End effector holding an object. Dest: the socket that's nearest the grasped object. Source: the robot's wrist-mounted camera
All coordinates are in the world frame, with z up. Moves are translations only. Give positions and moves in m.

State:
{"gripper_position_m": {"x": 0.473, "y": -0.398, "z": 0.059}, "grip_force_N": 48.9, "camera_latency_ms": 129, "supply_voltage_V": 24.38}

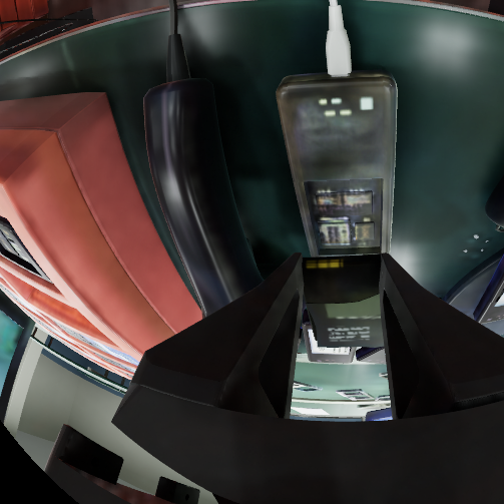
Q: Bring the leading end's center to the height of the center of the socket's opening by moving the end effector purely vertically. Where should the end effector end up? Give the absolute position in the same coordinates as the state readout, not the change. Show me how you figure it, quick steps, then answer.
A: Now at {"x": 0.473, "y": -0.398, "z": 0.059}
Move by {"x": 0.000, "y": 0.000, "z": -0.039}
x: 0.473 + 0.000 = 0.473
y: -0.398 + 0.000 = -0.398
z: 0.059 - 0.039 = 0.020
=> {"x": 0.473, "y": -0.398, "z": 0.020}
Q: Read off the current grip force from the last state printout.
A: 48.9 N
